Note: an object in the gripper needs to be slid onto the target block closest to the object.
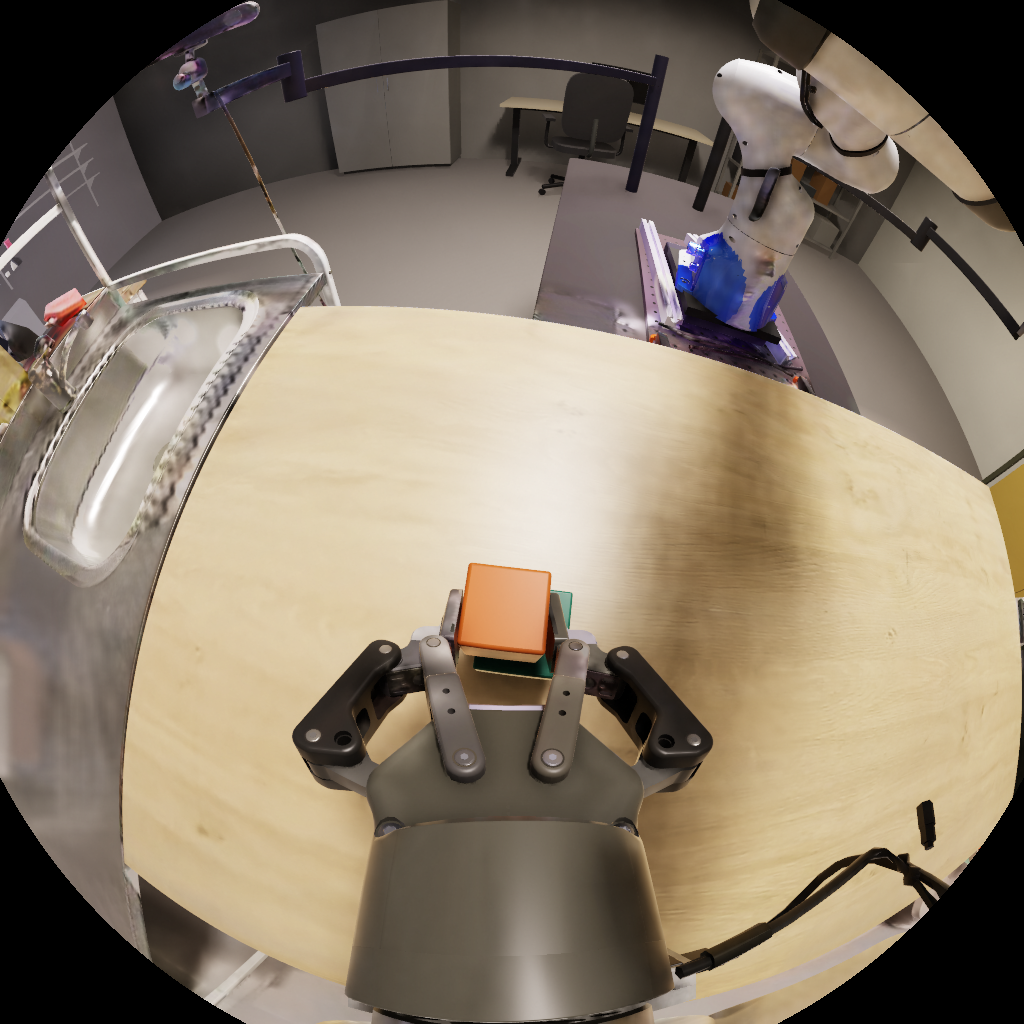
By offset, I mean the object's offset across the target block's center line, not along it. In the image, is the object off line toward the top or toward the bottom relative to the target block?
Toward the top

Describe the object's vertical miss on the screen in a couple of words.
Too far up

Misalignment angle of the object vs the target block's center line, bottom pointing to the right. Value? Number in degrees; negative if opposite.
0

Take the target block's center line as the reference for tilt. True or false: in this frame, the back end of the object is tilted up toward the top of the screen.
True

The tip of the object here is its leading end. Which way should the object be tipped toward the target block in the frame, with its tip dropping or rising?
rising

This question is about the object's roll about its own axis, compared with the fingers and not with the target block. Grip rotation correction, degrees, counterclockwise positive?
+5°

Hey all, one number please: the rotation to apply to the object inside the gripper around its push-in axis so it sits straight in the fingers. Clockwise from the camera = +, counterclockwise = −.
-5°

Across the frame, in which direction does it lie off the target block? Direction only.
left

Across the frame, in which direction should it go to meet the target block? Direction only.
right

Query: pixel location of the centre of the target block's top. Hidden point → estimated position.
(524, 630)

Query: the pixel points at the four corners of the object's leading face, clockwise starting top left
(473, 585), (542, 594), (536, 663), (463, 654)

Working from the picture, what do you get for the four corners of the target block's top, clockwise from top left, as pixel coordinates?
(485, 580), (573, 591), (564, 680), (472, 669)

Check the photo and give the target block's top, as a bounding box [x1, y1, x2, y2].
[472, 580, 573, 680]

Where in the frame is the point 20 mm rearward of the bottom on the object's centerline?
(505, 616)

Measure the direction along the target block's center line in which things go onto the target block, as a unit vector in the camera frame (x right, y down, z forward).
[-0.05, 0.41, 0.91]

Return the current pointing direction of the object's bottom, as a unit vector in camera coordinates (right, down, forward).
[-0.04, 0.46, 0.89]

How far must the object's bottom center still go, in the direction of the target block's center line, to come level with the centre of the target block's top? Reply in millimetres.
Unclear when looking along the axis: about 0 to 22 mm. A look from the side would settle it.

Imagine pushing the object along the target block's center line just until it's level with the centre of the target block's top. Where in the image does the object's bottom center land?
(503, 625)

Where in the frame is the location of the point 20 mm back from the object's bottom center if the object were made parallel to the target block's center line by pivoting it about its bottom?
(505, 618)

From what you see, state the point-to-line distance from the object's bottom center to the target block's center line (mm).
11.8 mm
